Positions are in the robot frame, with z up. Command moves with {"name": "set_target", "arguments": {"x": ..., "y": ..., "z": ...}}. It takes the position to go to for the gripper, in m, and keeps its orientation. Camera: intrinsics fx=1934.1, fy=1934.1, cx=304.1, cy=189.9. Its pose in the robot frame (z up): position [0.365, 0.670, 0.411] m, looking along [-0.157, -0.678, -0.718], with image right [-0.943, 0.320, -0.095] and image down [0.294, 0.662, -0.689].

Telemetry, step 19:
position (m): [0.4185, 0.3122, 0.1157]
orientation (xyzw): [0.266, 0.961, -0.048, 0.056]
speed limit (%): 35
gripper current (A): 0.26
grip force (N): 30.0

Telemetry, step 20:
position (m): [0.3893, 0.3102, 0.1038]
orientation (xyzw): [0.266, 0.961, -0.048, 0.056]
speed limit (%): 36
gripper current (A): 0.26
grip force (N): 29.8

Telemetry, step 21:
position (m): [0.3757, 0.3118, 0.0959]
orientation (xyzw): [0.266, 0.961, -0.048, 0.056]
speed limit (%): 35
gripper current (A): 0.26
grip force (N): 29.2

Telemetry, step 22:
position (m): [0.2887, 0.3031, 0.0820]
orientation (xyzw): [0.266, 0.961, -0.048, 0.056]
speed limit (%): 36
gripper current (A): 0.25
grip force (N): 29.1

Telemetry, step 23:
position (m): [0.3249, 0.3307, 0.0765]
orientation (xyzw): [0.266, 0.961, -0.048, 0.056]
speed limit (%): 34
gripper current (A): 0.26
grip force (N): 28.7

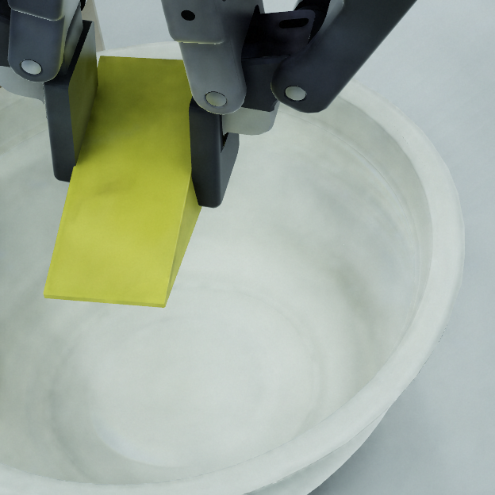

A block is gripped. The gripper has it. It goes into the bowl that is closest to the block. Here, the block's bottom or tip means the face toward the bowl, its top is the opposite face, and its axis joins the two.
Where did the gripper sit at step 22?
[0.2887, 0.3031, 0.0820]
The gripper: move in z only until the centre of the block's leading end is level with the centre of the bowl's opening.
{"name": "set_target", "arguments": {"x": 0.3249, "y": 0.3307, "z": 0.0636}}
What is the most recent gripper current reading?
0.26 A
